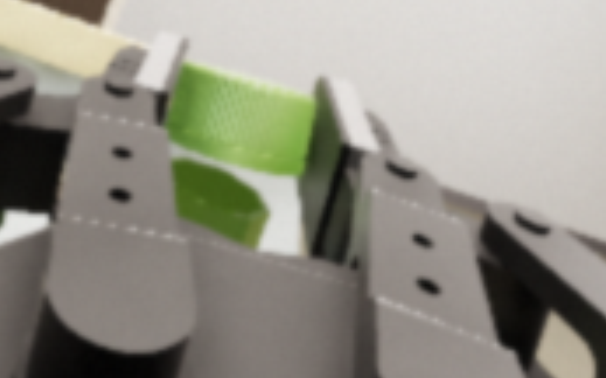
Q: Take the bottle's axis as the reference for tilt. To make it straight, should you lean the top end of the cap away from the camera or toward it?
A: toward

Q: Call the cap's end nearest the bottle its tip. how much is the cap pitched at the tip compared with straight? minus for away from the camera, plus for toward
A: +8°

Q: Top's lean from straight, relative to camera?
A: 8° away from the camera.

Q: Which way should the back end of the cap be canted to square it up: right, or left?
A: It should be canted right.

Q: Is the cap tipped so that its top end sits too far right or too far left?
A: left

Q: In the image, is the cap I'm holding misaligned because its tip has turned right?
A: Yes
